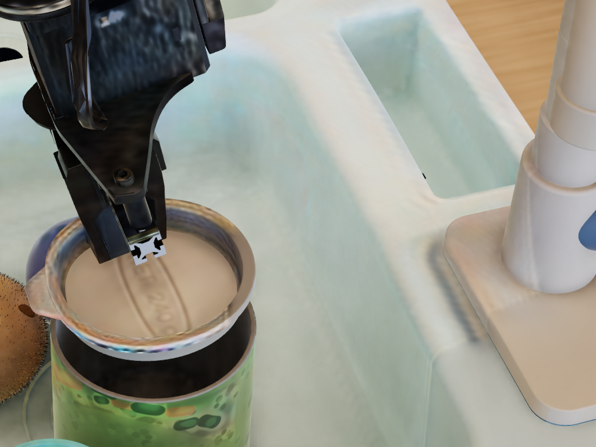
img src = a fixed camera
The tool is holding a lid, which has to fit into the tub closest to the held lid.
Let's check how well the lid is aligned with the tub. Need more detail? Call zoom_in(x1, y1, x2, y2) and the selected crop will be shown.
zoom_in(0, 127, 320, 447)
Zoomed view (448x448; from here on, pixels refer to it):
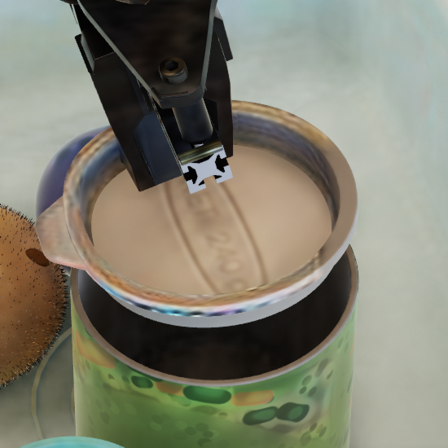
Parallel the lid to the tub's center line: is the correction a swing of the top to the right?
Yes
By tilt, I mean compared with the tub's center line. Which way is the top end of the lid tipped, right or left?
It's tipped left.
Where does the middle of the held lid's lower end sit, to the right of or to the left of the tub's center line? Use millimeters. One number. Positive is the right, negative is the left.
-1.3
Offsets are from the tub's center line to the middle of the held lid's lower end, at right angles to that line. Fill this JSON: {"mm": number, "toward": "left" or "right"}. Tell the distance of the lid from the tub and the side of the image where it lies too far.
{"mm": 1.3, "toward": "left"}
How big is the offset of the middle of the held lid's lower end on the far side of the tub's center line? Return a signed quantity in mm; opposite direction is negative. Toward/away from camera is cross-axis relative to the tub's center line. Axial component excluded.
0.2
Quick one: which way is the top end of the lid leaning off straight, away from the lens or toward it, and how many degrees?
Away from the lens, 3.1°
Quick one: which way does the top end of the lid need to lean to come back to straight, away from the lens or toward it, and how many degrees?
Toward the lens, 3.1°
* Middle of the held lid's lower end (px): (209, 233)
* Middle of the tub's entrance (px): (215, 276)
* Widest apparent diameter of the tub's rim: 273 px
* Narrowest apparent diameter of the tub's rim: 201 px
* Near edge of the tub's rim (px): (213, 381)
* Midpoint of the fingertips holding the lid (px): (179, 141)
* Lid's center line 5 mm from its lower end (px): (208, 216)
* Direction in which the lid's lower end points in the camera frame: [0.01, 0.74, 0.67]
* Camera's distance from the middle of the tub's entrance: 64.5 cm
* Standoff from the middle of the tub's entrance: 13.6 mm
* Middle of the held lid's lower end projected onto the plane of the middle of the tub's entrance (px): (209, 275)
